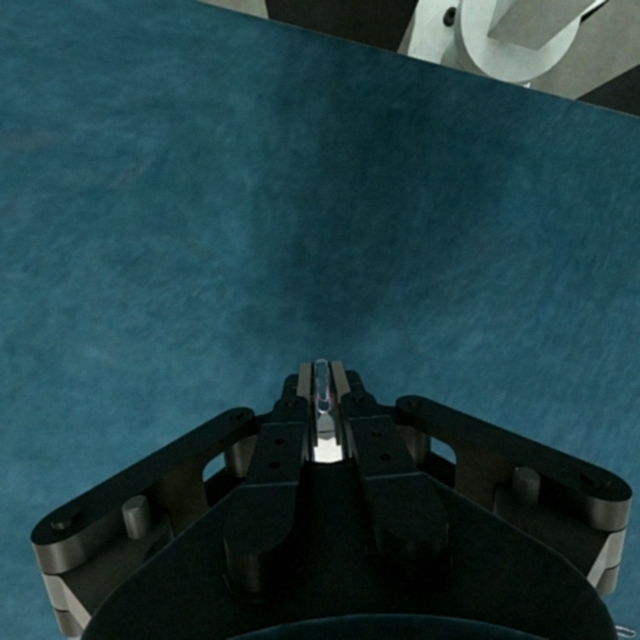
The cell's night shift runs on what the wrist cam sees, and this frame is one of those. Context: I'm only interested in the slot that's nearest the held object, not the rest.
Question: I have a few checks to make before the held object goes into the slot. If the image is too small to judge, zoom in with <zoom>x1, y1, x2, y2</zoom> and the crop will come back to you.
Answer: <zoom>260, 350, 390, 480</zoom>
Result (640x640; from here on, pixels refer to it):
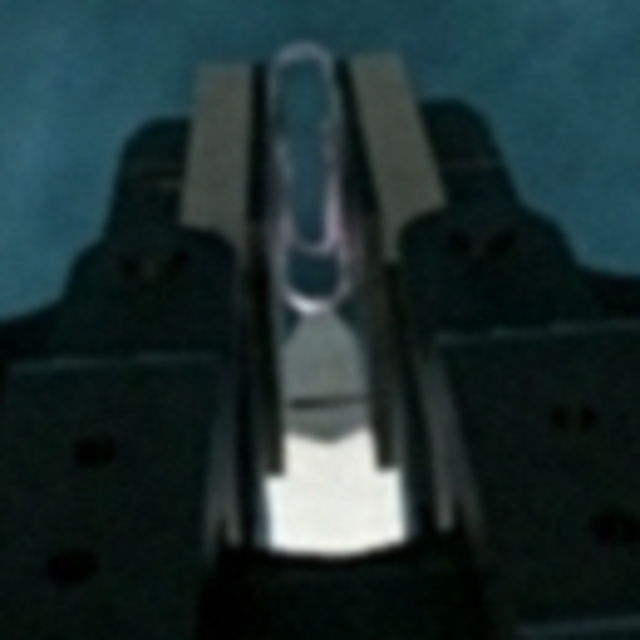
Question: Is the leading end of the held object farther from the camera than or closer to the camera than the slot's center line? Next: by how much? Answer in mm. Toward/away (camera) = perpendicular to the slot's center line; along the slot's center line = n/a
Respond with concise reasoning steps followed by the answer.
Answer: Leading end at [315, 311], slot at [326, 402]
Gap along the axis ≈ 14.8 mm
Pushed straight in, it lands at [326, 439]
Its miss has a component of 36.7 px closer to the camera
Scale that way ≈ 5.44 px/mm
Offset = 36.7 / 5.44 = 6.7 mm
=> 6.7 mm closer
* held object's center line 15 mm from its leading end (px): [306, 175]
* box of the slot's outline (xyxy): [286, 393, 366, 410]
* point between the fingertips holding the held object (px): [309, 183]
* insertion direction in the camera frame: [0.08, 0.97, 0.23]
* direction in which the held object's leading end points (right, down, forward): [0.06, 0.97, 0.24]
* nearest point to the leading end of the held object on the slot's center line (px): [316, 278]
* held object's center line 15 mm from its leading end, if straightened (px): [304, 175]
